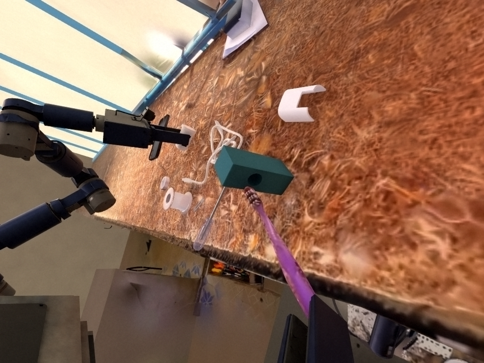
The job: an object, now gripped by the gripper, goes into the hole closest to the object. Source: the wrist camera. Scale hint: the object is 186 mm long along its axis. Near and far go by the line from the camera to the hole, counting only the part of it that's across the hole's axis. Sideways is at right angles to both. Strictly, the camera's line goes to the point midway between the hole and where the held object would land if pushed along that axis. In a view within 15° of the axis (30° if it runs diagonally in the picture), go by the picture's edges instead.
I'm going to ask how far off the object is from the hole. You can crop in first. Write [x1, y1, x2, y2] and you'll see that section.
[200, 150, 300, 250]
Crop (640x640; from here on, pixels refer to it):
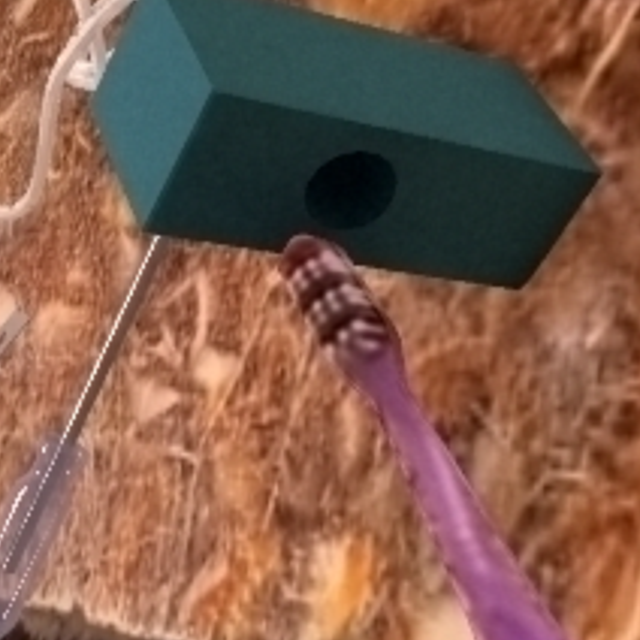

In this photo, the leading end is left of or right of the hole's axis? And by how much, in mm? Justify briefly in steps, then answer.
Leading end at (304, 247), hole at (350, 192)
Gap along the axis ≈ 8.3 mm
Pushed straight in, it lands at (288, 218)
Its miss has a component of 66.3 px left
Scale that way ≈ 5.48 px/mm
Offset = 66.3 / 5.48 = 12.1 mm
=> Left, 12.1 mm

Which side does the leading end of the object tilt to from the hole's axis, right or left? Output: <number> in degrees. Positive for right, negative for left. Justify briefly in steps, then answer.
Leading end at (304, 247)
50 mm back along its center line: (418, 454)
If it were straight, that would be at (415, 456)
The difference has a component of 4.3 px right
At about 6.51 px/mm, that's 4.3 / 6.51 = 0.7 mm
Its tail end leans asin(0.7 / 50) = 1° that way, so its leading end points left
=> -1
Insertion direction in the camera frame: [-0.32, -0.62, 0.71]
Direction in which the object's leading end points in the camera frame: [-0.33, -0.61, 0.72]
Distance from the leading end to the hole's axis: 12.3 mm
